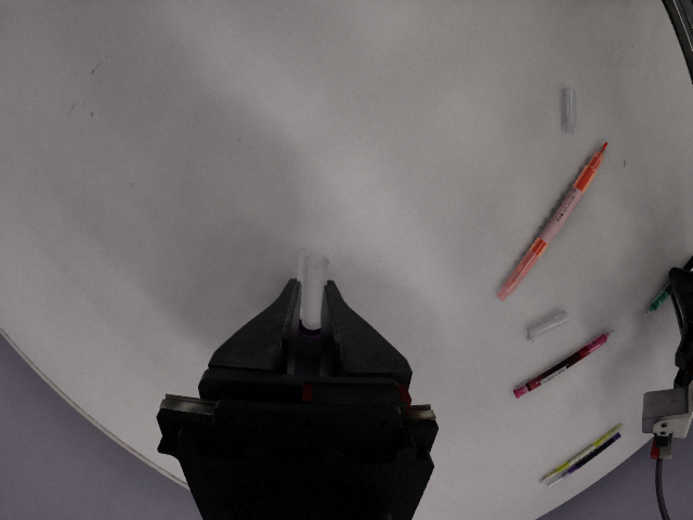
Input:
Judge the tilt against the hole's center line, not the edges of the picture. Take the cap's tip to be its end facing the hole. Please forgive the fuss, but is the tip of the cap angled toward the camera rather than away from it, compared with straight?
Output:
Yes
